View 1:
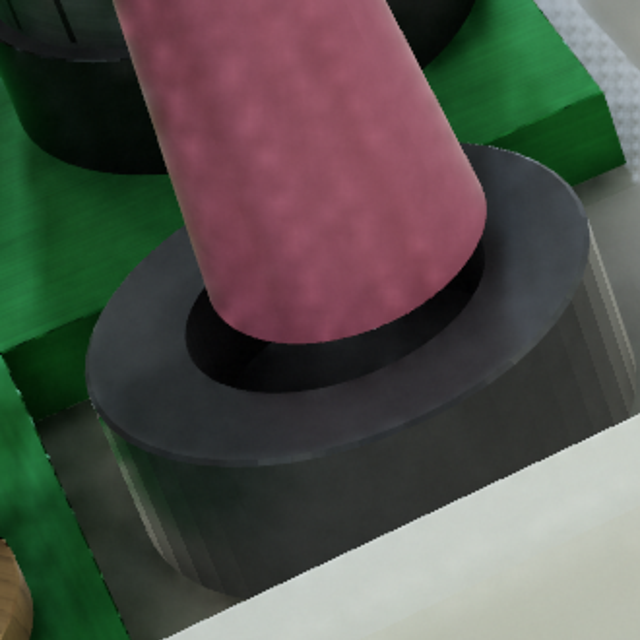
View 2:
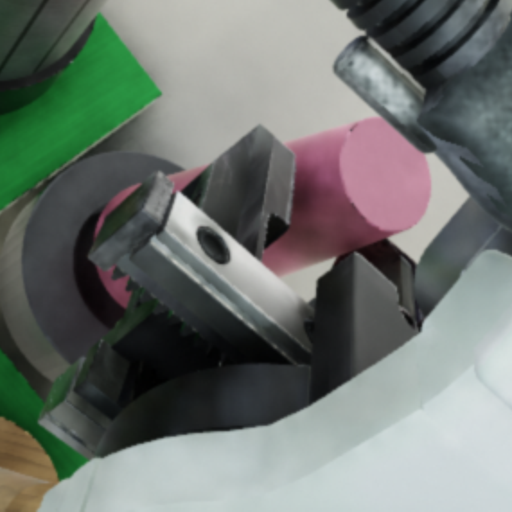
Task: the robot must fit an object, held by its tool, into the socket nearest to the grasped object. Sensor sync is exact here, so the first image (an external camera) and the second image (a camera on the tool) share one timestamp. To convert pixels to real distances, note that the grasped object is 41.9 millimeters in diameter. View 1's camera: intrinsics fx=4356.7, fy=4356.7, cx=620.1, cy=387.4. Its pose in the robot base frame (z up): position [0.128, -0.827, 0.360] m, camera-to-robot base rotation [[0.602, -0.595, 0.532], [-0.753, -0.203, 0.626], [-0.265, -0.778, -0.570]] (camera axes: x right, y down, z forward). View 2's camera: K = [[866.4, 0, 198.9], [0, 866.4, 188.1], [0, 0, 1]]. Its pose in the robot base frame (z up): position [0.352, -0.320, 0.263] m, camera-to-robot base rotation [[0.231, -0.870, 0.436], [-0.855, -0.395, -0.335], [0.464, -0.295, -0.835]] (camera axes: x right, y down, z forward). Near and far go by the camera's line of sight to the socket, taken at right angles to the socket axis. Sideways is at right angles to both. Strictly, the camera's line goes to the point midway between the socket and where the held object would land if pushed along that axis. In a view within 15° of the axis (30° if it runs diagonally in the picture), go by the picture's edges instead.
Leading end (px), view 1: (346, 244)
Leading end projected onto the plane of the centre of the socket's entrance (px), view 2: (149, 255)
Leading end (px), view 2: (157, 250)
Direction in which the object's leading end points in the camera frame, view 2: [-0.49, 0.21, 0.85]
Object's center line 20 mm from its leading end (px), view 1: (302, 138)
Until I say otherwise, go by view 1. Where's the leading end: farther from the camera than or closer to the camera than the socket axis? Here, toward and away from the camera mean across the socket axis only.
Farther
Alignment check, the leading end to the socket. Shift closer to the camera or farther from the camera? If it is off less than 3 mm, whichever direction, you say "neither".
neither
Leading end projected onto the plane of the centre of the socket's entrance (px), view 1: (359, 277)
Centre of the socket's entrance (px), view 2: (142, 266)
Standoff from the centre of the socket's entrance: 6 mm
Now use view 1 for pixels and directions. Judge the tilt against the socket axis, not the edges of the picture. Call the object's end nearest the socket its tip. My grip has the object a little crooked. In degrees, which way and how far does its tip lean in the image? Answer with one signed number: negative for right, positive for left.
-2°
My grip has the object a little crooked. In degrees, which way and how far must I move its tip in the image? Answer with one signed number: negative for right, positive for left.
2°
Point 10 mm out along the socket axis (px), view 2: (156, 259)
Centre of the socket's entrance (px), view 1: (334, 294)
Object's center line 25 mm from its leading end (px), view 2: (197, 237)
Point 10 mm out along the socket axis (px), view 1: (313, 238)
